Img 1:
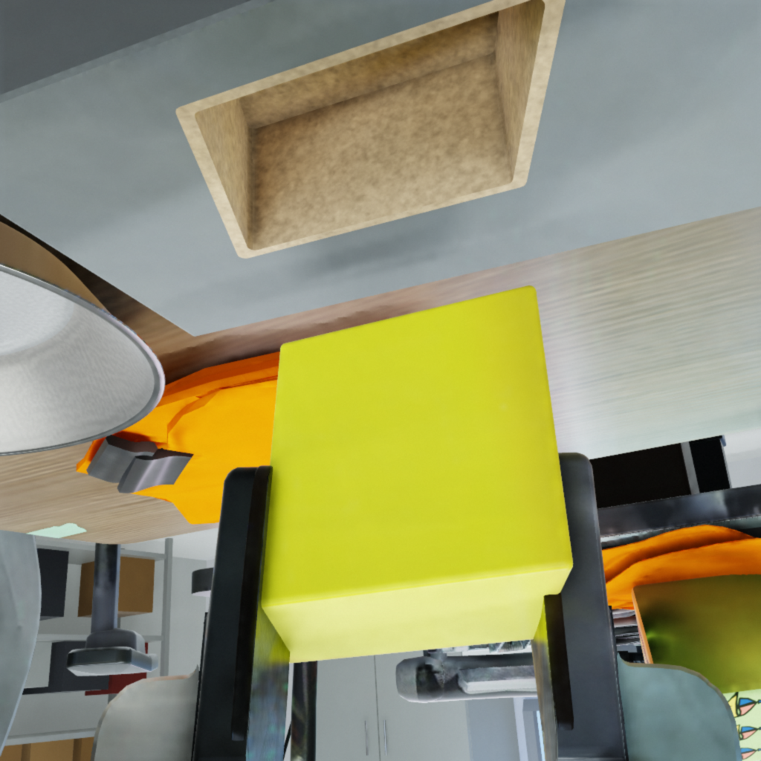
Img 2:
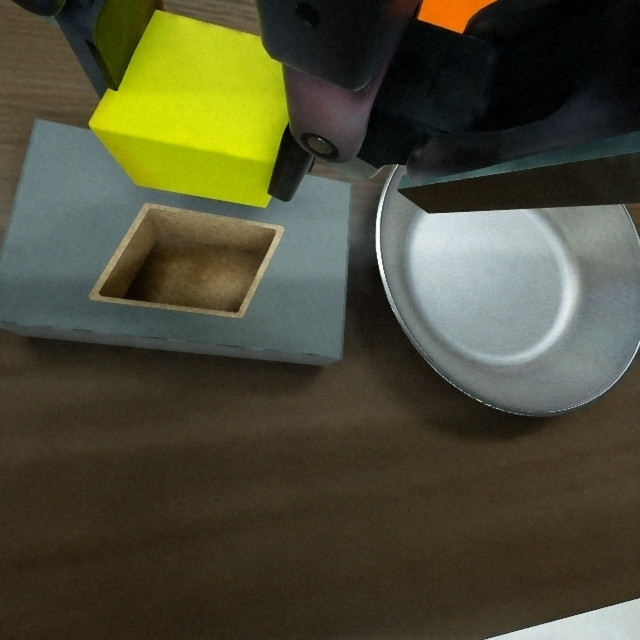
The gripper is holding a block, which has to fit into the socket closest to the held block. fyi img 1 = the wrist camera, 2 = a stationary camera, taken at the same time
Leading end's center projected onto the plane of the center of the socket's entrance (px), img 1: x=393, y=252

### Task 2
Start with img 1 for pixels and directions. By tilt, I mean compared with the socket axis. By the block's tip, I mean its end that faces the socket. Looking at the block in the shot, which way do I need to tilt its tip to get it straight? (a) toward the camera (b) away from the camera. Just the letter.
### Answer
a

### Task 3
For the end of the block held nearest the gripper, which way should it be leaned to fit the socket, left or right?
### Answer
right
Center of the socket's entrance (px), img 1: x=366, y=151
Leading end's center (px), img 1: x=402, y=368

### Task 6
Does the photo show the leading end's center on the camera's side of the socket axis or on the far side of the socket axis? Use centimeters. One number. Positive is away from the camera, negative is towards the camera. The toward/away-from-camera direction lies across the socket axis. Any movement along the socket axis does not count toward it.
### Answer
2.77

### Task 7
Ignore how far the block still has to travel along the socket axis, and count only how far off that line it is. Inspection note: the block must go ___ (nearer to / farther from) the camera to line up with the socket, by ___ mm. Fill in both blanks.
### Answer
Nearer to, 27.7 mm
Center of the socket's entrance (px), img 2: x=193, y=260
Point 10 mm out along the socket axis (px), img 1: x=370, y=214
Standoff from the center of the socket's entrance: 2.10 cm
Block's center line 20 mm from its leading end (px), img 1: x=403, y=483
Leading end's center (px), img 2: x=223, y=157
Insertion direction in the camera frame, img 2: [-0.24, 0.20, 0.95]
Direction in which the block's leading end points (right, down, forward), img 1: [0.00, -0.83, 0.55]
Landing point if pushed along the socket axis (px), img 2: x=222, y=191
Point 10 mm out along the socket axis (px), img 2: x=192, y=249

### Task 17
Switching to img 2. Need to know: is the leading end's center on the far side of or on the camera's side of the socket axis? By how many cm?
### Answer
2.59 cm to the far side
